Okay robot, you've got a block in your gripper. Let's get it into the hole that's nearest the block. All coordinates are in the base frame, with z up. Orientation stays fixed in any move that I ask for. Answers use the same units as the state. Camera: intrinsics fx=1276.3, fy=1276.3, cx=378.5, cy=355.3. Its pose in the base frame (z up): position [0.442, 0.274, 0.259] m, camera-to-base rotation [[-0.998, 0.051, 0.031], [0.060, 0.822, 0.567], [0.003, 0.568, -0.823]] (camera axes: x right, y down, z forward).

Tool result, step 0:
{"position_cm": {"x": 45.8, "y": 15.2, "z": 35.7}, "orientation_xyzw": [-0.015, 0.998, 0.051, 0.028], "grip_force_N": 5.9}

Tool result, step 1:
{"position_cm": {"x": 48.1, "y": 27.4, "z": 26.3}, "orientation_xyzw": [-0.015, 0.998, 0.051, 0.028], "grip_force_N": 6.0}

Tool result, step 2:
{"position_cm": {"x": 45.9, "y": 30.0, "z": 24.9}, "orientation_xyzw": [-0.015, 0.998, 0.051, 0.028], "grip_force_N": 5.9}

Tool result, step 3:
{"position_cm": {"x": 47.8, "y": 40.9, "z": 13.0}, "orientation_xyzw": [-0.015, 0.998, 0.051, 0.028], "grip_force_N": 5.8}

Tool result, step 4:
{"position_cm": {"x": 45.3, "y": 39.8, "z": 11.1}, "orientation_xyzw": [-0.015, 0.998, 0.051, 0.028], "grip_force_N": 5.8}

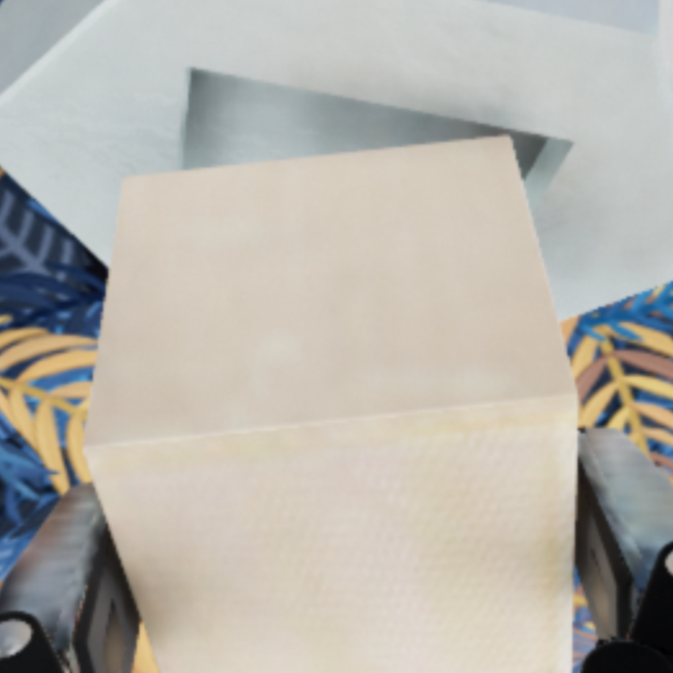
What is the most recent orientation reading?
[-0.015, 0.998, 0.051, 0.028]

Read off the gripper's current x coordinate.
45.3

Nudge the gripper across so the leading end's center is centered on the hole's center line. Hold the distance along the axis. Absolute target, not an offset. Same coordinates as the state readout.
{"x": 45.3, "y": 39.8, "z": 11.1}
